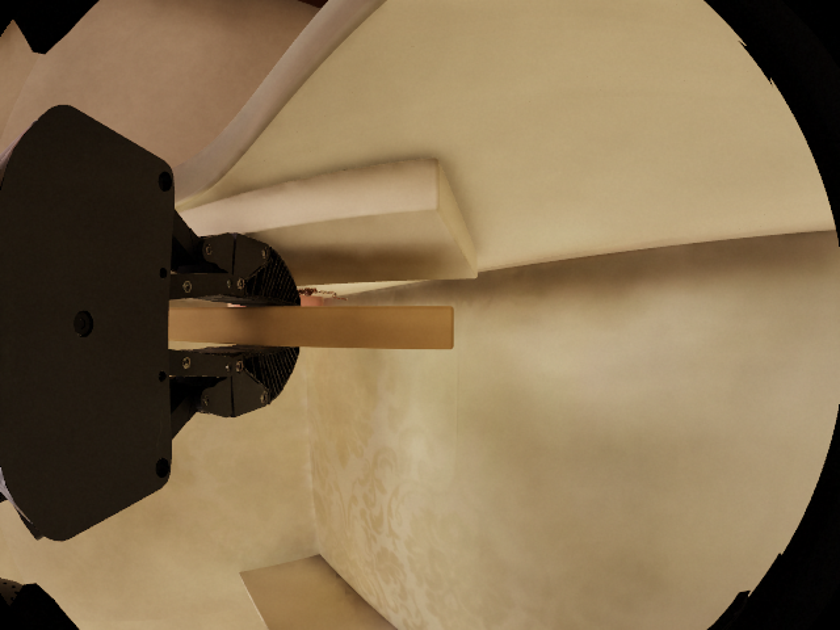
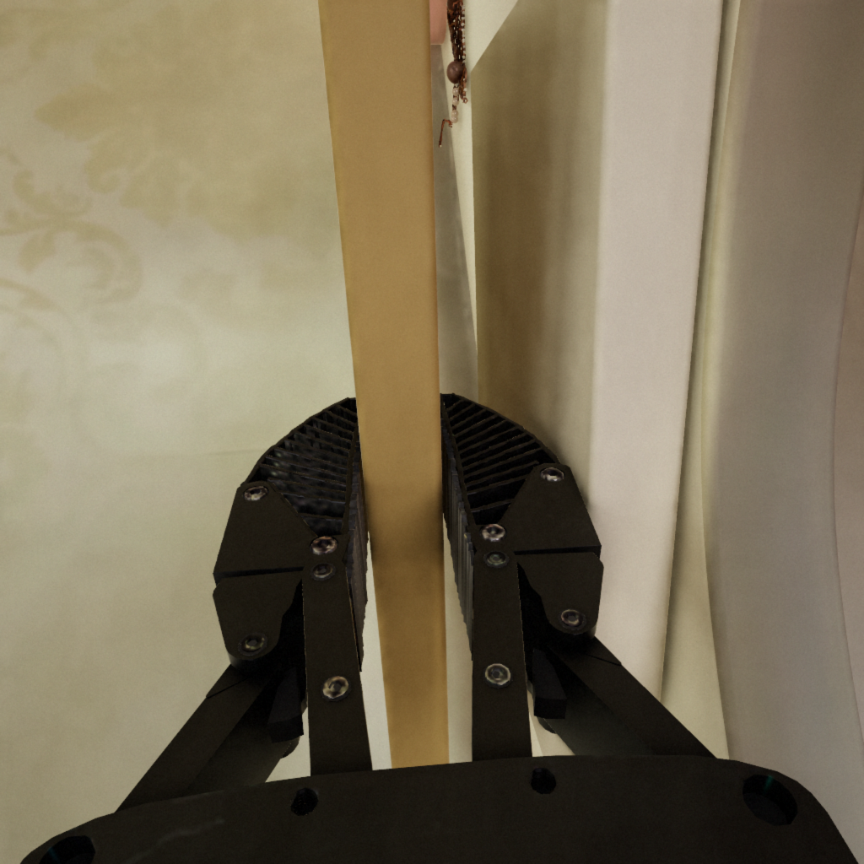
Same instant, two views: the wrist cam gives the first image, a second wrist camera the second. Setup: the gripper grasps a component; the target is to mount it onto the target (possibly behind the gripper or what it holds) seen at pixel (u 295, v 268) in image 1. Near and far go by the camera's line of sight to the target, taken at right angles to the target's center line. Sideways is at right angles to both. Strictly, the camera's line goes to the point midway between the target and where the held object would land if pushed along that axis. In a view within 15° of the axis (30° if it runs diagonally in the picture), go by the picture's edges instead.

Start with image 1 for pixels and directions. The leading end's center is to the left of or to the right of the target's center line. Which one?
Right
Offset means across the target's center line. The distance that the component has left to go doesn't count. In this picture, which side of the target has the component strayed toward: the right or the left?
It has strayed toward the right.
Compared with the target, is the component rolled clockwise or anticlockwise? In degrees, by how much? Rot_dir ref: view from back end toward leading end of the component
Clockwise, 9°
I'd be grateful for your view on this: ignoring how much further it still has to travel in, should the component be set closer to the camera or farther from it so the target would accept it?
closer
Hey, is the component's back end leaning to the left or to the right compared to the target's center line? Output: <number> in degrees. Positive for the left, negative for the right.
0
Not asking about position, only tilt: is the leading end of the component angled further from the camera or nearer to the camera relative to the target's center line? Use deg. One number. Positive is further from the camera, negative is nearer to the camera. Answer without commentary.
-1
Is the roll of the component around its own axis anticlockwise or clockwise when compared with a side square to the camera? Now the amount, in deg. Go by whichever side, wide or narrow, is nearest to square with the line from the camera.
Anticlockwise, 25°
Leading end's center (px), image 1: (298, 312)
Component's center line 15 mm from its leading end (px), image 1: (298, 334)
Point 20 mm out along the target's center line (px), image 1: (294, 299)
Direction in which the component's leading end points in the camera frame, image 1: [0.00, -1.00, 0.03]
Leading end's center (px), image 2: (423, 370)
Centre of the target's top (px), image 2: (512, 394)
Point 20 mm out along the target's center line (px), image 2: (451, 399)
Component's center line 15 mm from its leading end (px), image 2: (379, 373)
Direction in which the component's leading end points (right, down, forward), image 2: [1.00, -0.06, 0.05]
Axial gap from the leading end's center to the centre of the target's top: 28 mm
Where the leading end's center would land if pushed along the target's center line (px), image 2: (503, 365)
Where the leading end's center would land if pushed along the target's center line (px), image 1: (300, 272)
